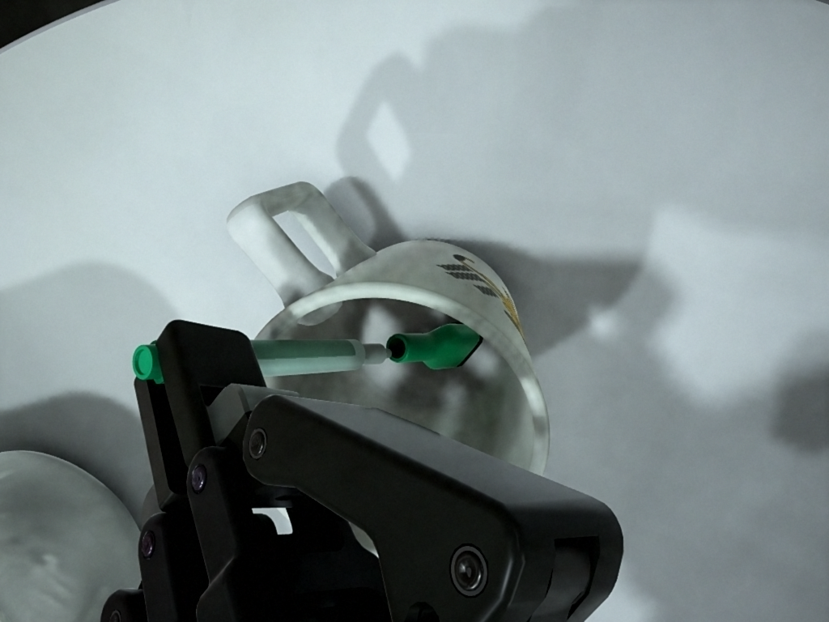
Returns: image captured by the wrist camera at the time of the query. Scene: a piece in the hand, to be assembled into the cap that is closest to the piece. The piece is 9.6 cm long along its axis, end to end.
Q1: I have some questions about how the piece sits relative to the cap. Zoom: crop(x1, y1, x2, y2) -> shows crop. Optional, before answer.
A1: crop(340, 280, 450, 390)
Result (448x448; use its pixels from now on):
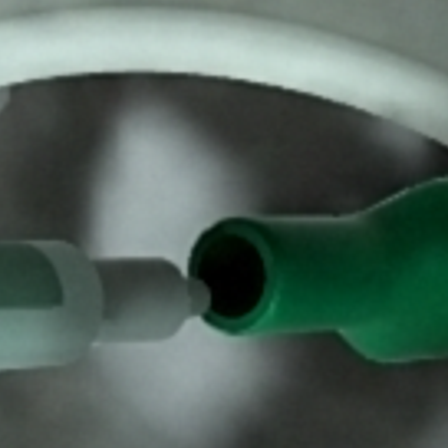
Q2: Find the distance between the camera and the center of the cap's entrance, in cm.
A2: 22.9 cm
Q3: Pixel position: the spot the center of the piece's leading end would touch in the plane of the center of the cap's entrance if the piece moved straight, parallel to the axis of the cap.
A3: [221, 296]
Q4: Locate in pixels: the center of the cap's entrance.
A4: [231, 276]
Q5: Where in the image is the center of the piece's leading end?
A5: [216, 296]
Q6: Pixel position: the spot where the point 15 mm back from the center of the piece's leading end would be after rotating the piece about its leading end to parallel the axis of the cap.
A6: [105, 302]
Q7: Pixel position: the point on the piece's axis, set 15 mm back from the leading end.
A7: [106, 300]
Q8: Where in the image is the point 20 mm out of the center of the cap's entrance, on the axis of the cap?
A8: [82, 282]
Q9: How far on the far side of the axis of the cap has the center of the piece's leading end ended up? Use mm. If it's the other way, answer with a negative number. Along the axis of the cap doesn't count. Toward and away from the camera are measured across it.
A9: 1.1
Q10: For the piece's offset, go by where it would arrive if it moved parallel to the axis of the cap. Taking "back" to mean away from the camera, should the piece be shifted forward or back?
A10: forward
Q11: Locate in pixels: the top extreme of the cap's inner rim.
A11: [229, 234]
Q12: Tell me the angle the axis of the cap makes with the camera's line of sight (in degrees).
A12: 36
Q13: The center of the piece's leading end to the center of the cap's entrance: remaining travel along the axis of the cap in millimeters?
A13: 0.8 mm
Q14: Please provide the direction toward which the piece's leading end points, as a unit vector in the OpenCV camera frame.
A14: [0.57, 0.03, 0.82]
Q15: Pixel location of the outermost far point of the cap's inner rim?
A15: [197, 278]
